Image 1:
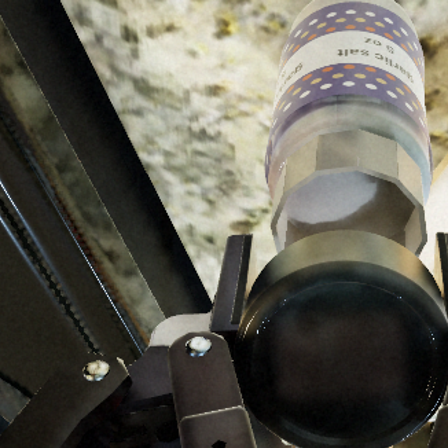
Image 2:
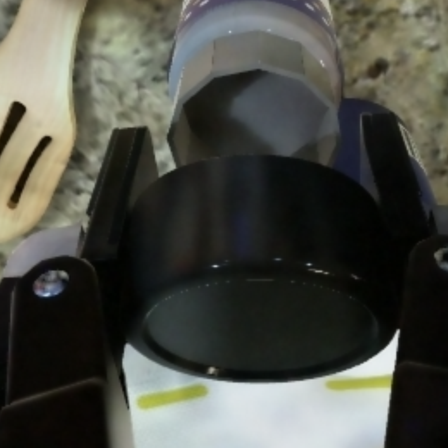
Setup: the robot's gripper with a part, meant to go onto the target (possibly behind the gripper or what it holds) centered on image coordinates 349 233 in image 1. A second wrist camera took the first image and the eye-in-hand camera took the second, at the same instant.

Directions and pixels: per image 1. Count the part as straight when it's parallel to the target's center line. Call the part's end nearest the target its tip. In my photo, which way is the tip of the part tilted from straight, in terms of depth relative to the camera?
Away from the camera

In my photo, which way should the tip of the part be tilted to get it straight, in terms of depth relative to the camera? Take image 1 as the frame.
Toward the camera

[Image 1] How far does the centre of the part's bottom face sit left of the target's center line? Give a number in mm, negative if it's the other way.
+0.2

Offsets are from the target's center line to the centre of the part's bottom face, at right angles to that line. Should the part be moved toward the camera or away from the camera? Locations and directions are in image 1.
toward the camera
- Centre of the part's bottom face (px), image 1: (347, 322)
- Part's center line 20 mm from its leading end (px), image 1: (345, 363)
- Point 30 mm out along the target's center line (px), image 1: (348, 312)
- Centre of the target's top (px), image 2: (254, 141)
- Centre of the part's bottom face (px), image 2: (255, 224)
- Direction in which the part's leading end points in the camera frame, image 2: [-0.05, -0.73, 0.68]
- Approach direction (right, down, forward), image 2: [-0.03, -0.51, 0.86]
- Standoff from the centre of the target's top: 30.7 mm
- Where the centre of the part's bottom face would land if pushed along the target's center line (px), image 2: (254, 132)
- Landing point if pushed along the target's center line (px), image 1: (348, 240)
